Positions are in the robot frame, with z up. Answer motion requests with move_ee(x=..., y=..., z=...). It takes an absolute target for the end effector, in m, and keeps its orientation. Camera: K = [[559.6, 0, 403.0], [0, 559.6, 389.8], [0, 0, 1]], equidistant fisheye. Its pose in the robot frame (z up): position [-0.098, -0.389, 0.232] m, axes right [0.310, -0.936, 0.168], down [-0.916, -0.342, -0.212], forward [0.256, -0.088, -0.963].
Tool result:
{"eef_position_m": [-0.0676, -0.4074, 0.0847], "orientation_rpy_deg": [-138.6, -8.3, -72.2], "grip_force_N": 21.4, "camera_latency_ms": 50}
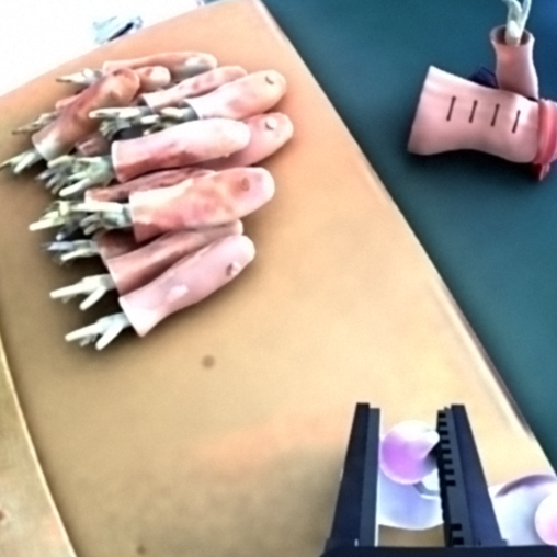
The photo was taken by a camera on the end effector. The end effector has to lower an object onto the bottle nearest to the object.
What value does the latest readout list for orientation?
[-138.6, -8.3, -72.2]
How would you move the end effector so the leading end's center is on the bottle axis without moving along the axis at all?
move_ee(x=-0.0700, y=-0.4173, z=0.0847)
